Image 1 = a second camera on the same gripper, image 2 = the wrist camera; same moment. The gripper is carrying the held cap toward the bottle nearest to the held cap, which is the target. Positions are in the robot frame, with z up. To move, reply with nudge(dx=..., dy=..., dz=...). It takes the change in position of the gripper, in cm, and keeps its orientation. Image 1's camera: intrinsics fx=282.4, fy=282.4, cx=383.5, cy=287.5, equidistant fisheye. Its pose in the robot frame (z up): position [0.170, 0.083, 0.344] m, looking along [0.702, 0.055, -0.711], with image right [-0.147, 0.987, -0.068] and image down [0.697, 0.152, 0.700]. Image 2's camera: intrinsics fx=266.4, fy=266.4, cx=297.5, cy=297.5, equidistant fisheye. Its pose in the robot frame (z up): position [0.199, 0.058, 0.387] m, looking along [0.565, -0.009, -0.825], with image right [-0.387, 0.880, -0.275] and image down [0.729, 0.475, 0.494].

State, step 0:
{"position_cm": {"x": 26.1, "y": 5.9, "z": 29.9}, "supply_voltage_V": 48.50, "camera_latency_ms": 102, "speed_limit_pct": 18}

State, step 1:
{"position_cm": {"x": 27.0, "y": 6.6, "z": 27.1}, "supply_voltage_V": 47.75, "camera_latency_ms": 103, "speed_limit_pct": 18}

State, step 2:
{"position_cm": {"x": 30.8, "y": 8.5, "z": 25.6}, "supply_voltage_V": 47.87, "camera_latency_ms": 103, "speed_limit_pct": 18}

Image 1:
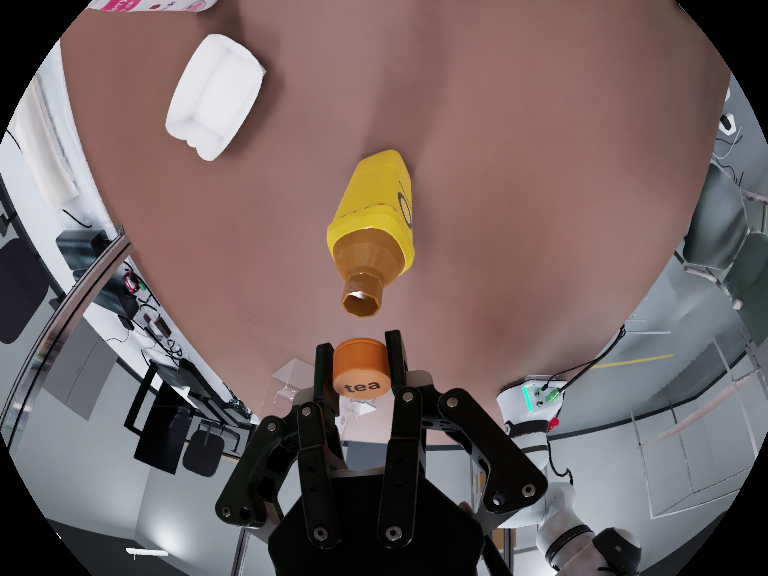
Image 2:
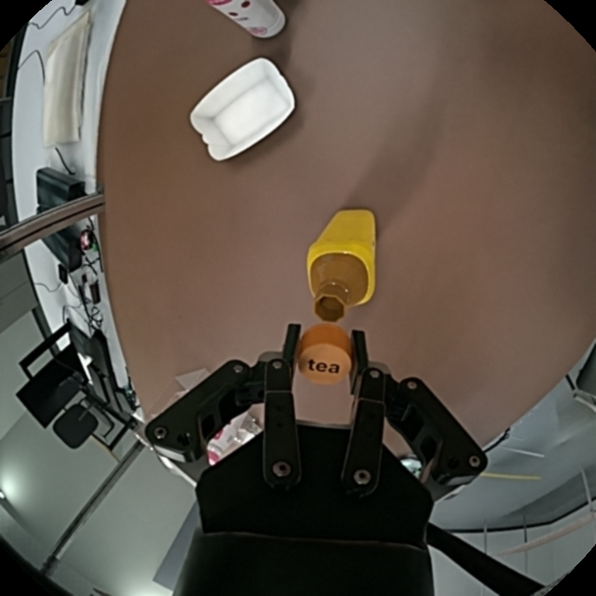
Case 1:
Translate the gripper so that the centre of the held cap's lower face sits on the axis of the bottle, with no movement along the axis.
nudge(dx=0.0, dy=-0.5, dz=0.0)
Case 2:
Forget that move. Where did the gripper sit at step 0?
{"x": 26.1, "y": 5.9, "z": 29.9}
